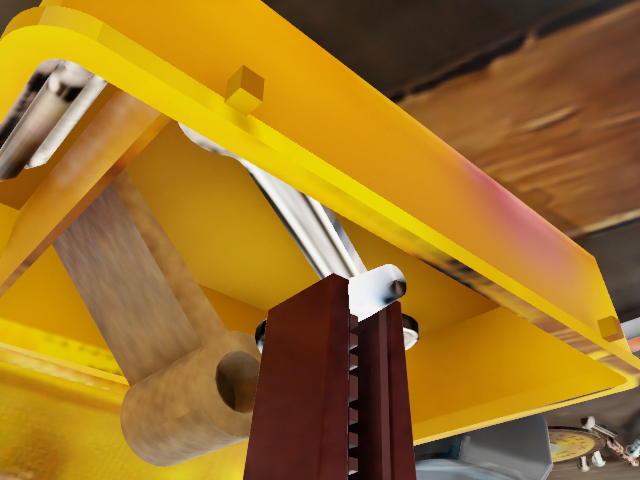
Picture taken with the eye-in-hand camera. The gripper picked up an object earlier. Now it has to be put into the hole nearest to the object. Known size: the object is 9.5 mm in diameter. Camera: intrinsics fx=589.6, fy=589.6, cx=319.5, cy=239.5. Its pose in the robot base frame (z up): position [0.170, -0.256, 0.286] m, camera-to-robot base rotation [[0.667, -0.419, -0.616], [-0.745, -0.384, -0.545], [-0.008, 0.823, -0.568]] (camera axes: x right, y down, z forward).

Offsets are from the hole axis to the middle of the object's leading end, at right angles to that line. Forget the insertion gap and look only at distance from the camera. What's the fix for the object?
Move it toward the camera.

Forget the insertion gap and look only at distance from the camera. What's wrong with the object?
Too far from the camera.

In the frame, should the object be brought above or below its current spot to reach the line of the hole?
Below

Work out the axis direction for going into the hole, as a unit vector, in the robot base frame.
[-1.00, 0.00, 0.00]

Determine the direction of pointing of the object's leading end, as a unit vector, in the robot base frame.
[-1.00, -0.04, -0.05]

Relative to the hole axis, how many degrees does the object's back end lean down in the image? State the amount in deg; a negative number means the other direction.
1

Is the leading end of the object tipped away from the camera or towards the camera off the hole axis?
Away

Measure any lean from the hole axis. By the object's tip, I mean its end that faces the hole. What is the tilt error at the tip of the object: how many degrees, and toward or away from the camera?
4° away from the camera

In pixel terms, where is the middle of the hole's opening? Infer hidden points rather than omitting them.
(242, 381)

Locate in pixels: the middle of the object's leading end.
(272, 339)

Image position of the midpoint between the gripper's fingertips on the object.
(332, 310)

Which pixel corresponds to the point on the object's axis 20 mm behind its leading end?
(329, 312)

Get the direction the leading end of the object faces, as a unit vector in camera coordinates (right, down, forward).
[-0.63, 0.39, 0.67]

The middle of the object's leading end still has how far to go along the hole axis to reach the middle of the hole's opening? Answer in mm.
11.8 mm

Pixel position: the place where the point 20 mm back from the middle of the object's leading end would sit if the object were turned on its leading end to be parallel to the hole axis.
(332, 309)
